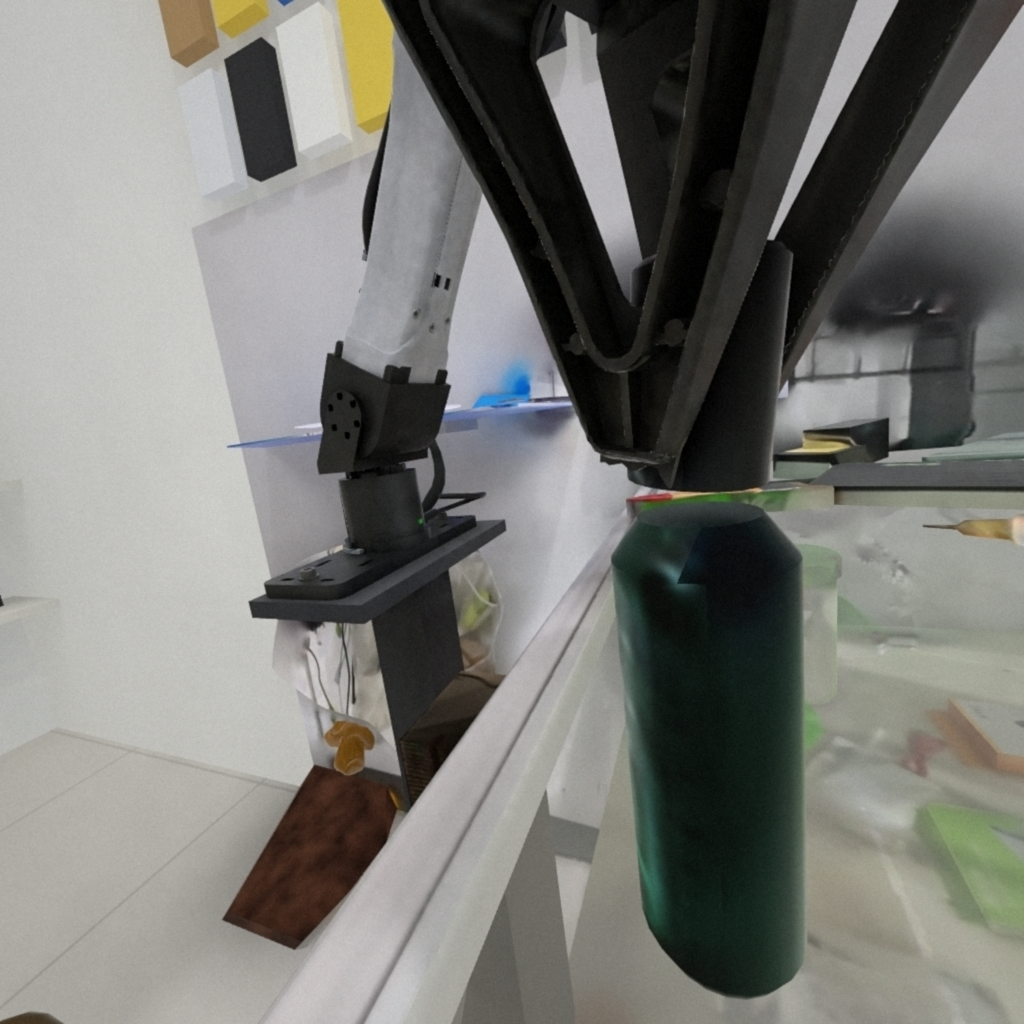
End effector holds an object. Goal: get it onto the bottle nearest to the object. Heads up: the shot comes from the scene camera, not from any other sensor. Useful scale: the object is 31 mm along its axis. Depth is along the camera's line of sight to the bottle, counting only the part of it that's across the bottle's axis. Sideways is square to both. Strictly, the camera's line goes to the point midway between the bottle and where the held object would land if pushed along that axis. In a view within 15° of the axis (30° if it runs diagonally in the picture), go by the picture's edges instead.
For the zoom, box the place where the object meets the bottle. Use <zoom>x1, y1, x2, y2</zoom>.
<zoom>600, 310, 860, 570</zoom>
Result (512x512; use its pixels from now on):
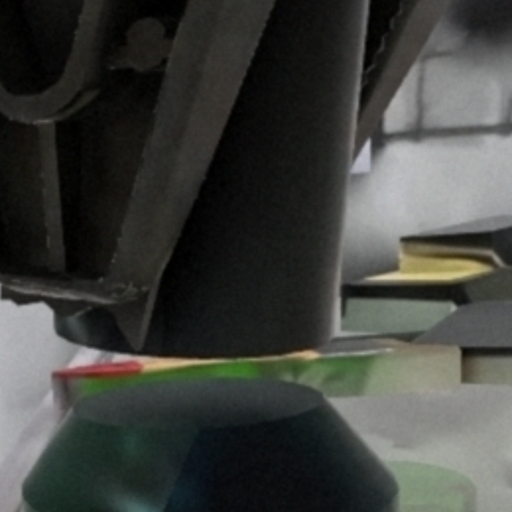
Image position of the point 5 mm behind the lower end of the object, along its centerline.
(190, 267)
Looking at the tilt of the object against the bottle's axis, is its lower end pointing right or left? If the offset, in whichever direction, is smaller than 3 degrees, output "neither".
left
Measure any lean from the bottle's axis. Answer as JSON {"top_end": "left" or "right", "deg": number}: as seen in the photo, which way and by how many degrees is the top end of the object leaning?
{"top_end": "right", "deg": 6}
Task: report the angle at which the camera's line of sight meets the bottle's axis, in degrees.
78
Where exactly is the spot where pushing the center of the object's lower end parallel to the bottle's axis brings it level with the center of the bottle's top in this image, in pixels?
(190, 398)
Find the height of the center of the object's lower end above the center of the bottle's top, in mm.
5.8
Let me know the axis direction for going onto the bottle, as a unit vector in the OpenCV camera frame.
[0.12, 0.98, 0.18]
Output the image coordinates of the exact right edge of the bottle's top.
(334, 393)
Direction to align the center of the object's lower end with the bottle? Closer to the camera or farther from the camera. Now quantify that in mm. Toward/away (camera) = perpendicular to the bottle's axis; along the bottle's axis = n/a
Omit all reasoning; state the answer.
0.6 mm closer
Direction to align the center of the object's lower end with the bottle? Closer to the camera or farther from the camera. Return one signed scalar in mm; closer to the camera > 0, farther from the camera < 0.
0.6
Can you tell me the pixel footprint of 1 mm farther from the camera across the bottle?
2.7
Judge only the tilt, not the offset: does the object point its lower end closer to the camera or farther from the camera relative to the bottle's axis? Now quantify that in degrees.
4 degrees farther
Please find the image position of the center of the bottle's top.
(192, 400)
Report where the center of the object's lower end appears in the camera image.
(186, 328)
